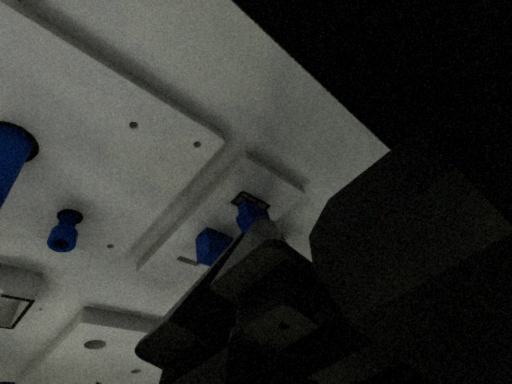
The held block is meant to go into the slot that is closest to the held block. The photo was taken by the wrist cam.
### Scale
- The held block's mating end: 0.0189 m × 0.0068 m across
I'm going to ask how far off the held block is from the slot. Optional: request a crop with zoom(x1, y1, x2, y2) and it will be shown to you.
zoom(200, 150, 300, 250)
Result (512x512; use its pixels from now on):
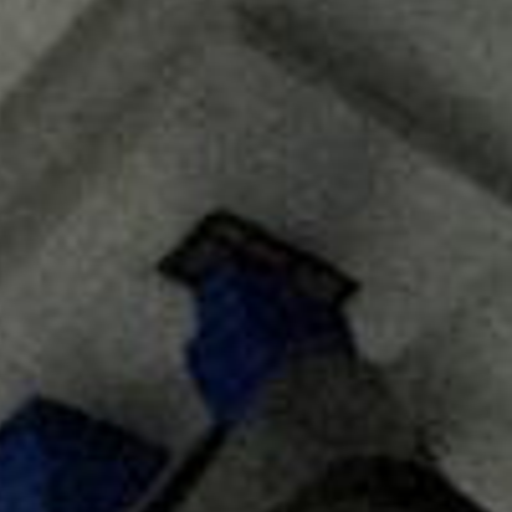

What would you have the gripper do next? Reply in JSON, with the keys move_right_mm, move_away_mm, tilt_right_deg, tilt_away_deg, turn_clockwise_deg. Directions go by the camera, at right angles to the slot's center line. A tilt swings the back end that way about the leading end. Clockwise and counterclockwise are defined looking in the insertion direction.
{"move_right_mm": -0.3, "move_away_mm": 2.5, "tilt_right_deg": 1, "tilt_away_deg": 0, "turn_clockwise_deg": -1}

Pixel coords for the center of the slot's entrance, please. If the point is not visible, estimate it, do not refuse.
(261, 277)

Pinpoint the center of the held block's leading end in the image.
(270, 298)

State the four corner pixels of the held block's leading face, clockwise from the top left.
(190, 285), (229, 249), (346, 312), (308, 344)

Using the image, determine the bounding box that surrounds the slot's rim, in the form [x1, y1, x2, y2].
[172, 220, 348, 330]

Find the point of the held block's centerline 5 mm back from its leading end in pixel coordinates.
(277, 330)

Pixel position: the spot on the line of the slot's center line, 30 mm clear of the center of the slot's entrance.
(314, 477)

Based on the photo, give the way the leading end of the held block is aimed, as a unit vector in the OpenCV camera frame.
[-0.18, -0.68, 0.71]

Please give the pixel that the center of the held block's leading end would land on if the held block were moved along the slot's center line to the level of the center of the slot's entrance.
(260, 262)
